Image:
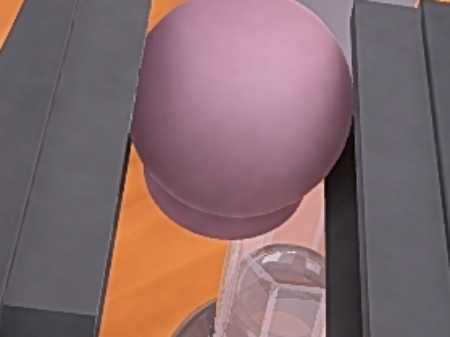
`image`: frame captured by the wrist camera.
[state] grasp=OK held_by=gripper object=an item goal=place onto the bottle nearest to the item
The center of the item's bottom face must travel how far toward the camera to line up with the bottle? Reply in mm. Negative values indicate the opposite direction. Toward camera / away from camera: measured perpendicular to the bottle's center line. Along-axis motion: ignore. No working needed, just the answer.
-4
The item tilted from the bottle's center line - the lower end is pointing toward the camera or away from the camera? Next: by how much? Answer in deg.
away, 1 degree
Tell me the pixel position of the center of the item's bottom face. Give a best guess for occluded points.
(225, 171)
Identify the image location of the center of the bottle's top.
(303, 234)
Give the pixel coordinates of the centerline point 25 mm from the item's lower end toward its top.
(254, 28)
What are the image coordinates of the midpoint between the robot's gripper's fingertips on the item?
(242, 69)
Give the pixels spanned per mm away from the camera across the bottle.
6.7
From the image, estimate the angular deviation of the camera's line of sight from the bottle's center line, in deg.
36 degrees
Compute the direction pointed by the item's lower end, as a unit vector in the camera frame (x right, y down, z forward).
[-0.17, 0.74, 0.65]
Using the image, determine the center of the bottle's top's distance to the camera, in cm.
20.0 cm
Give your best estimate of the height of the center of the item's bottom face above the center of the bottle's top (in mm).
14 mm
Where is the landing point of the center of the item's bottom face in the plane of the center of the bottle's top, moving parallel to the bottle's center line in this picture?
(212, 239)
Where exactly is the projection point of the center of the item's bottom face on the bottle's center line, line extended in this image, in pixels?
(320, 166)
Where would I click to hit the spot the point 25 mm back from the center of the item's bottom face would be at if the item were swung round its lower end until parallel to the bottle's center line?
(253, 26)
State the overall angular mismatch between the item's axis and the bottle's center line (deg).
1 degree
